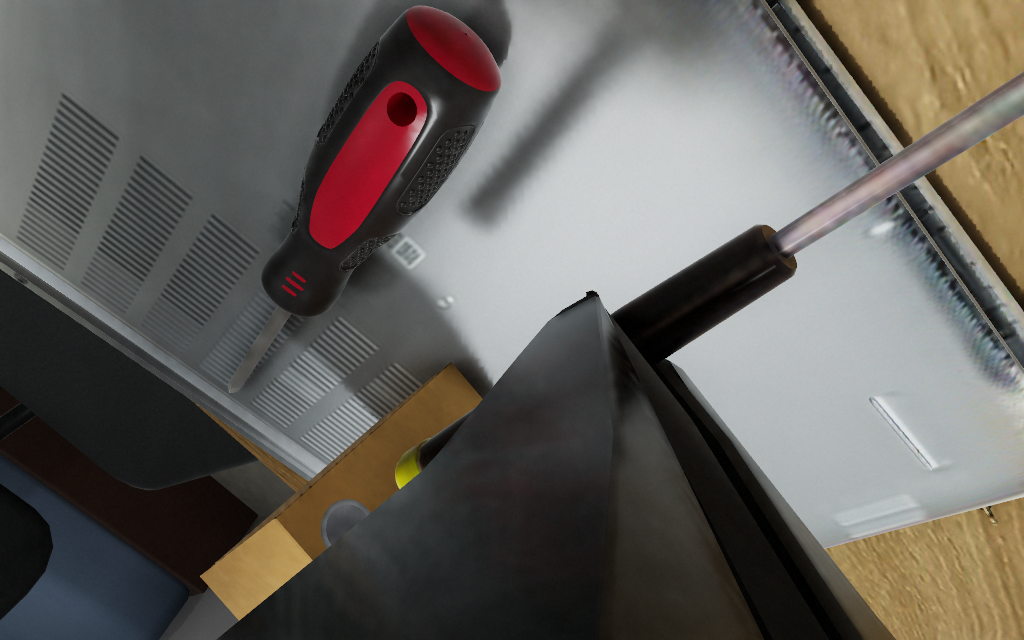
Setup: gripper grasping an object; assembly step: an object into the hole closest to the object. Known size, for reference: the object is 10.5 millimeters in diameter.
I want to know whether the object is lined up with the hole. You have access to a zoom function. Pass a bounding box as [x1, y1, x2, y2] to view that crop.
[300, 440, 470, 610]
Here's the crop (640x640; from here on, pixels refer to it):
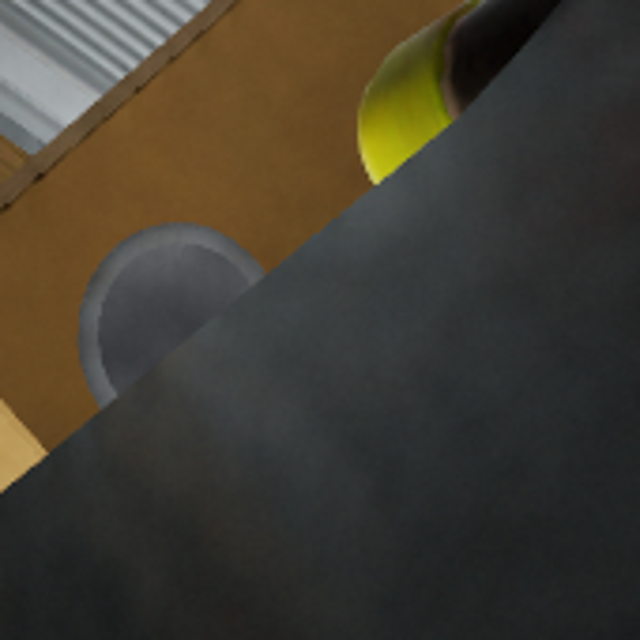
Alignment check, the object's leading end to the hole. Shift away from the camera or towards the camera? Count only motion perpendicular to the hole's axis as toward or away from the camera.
towards
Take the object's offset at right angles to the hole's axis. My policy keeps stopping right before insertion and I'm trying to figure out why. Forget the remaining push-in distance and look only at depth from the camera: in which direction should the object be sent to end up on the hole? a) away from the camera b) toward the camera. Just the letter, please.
b
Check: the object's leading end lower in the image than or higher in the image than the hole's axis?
higher
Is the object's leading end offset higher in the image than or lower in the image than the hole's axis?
higher
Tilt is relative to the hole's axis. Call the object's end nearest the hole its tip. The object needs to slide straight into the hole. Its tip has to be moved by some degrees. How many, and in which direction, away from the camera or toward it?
9 degrees, toward the camera.
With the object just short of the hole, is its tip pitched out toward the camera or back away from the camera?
Back away from the camera
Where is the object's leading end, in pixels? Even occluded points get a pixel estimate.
(428, 138)
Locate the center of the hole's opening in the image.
(185, 334)
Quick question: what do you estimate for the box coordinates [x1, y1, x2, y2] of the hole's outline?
[98, 242, 266, 431]
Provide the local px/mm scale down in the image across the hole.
16.0
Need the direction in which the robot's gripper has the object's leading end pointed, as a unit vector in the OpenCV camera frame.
[-0.58, 0.48, 0.66]
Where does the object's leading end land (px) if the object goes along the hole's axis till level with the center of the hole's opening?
(192, 292)
